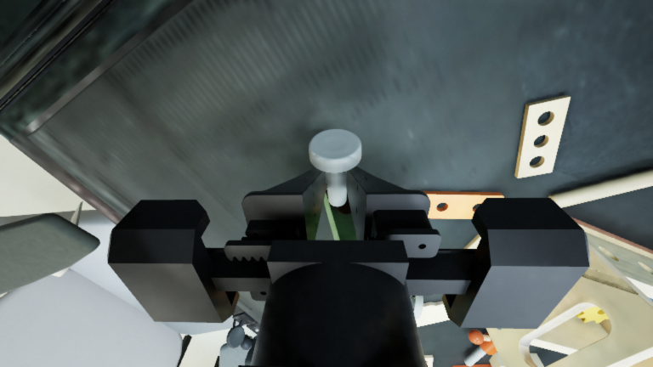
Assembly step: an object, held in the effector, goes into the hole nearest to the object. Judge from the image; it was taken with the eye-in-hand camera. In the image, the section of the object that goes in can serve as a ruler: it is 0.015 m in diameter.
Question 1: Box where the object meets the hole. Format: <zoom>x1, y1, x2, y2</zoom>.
<zoom>310, 140, 410, 240</zoom>
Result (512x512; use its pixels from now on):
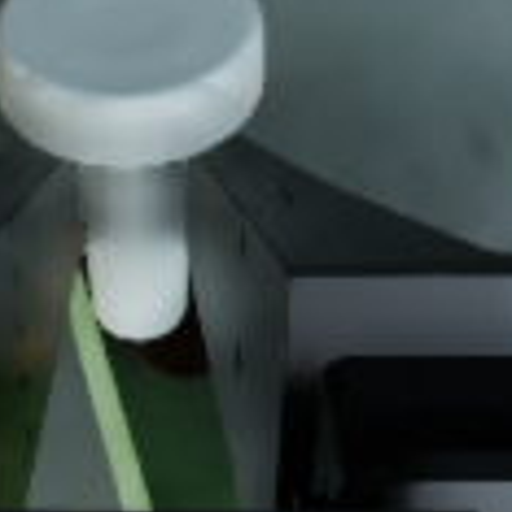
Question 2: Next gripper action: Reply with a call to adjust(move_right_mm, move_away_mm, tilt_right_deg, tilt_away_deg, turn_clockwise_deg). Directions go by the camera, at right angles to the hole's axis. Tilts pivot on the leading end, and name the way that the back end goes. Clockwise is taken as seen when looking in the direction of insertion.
adjust(6.7, -1.5, 0, -3, 0)
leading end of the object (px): (139, 305)
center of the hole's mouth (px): (185, 332)
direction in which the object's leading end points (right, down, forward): [0.06, 0.69, 0.72]
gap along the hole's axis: 5.2 mm
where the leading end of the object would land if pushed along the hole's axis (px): (140, 325)
